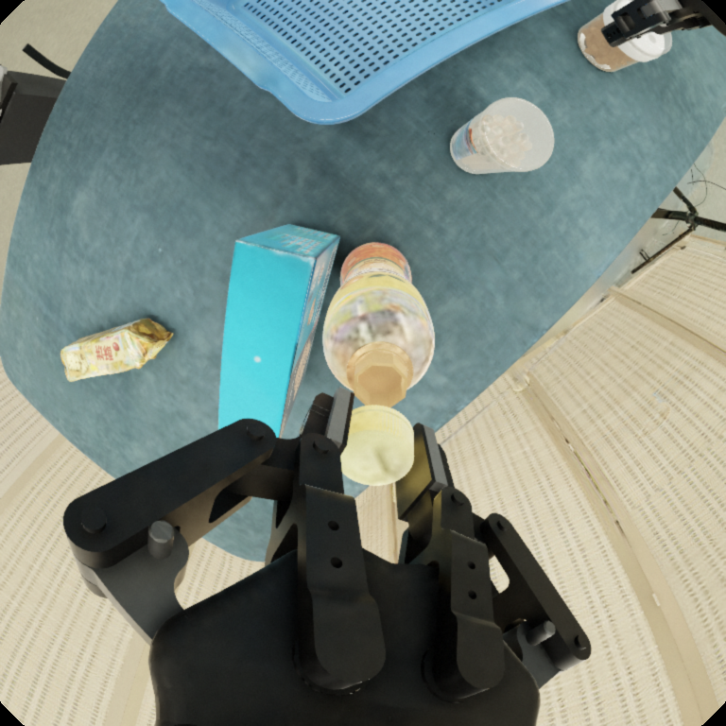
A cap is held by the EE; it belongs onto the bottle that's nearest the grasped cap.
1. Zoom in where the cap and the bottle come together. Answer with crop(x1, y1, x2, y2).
crop(300, 290, 480, 470)
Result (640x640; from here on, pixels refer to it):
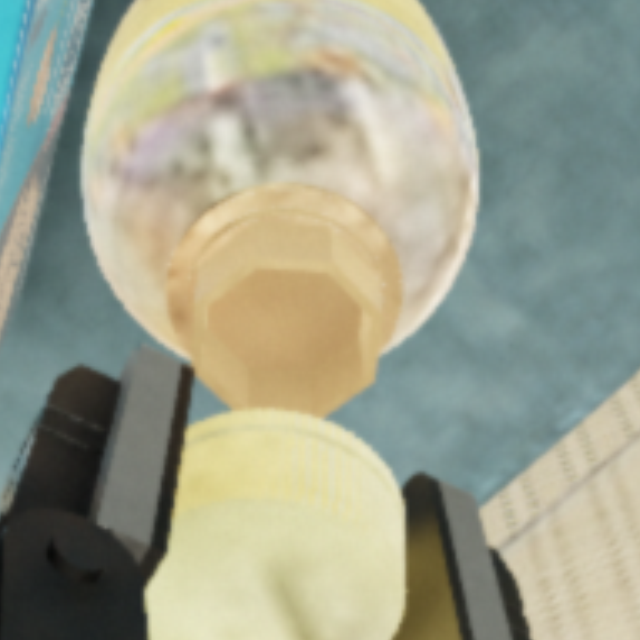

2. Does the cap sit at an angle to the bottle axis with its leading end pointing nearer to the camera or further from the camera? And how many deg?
1° nearer

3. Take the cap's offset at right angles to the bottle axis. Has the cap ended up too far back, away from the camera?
Yes

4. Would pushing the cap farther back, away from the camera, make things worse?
Yes
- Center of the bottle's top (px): [286, 343]
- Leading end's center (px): [268, 519]
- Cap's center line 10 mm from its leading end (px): [263, 579]
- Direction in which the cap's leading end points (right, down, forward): [0.09, -0.46, 0.88]
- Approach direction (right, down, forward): [0.04, -0.45, 0.89]
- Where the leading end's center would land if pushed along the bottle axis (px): [270, 404]
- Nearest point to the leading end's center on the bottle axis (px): [286, 453]
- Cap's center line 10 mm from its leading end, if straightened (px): [267, 578]
